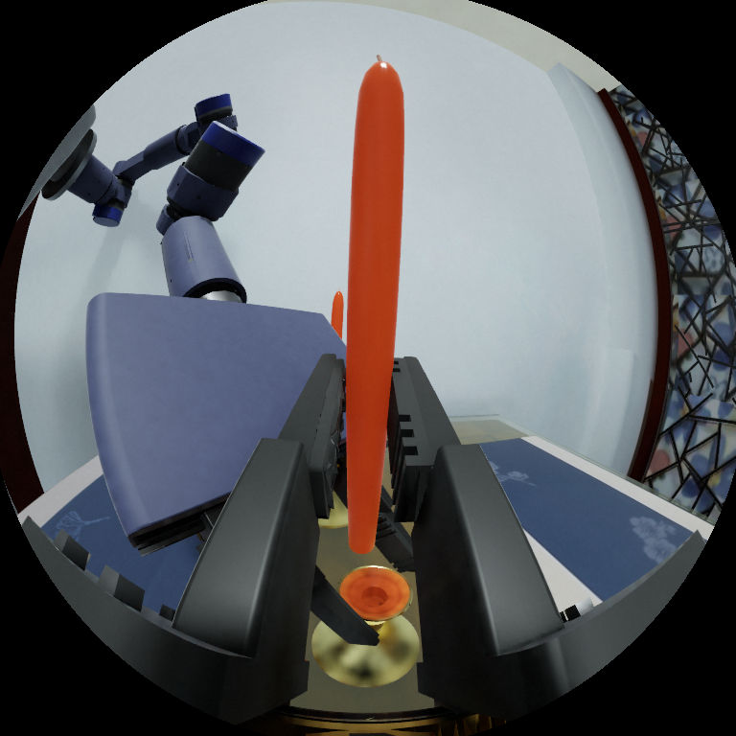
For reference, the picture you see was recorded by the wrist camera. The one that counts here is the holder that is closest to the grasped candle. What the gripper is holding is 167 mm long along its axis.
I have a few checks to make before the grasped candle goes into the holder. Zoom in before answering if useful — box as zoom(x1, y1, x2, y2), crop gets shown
zoom(240, 420, 470, 650)
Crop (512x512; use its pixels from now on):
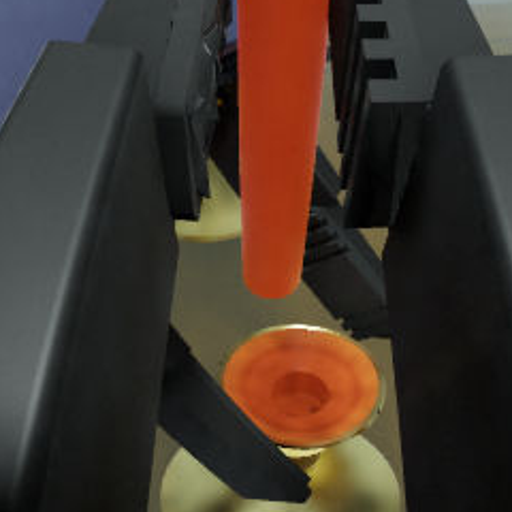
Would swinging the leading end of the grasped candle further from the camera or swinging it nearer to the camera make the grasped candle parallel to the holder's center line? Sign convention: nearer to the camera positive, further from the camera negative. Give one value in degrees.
18.1
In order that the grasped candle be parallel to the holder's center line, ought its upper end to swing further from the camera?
Yes
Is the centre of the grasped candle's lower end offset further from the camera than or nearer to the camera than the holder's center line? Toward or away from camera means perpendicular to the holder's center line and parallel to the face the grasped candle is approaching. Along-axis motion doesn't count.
Further
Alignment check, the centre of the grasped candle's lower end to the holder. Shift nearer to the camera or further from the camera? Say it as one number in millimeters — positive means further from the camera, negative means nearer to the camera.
-12.0
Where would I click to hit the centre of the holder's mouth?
(301, 380)
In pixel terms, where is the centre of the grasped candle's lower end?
(271, 276)
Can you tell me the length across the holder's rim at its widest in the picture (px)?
150
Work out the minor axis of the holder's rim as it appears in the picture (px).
109
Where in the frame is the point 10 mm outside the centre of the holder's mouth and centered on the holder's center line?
(305, 354)
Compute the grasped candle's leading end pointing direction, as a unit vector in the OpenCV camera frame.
[-0.04, 0.91, 0.42]
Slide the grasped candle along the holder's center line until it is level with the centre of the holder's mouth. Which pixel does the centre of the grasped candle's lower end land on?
(266, 336)
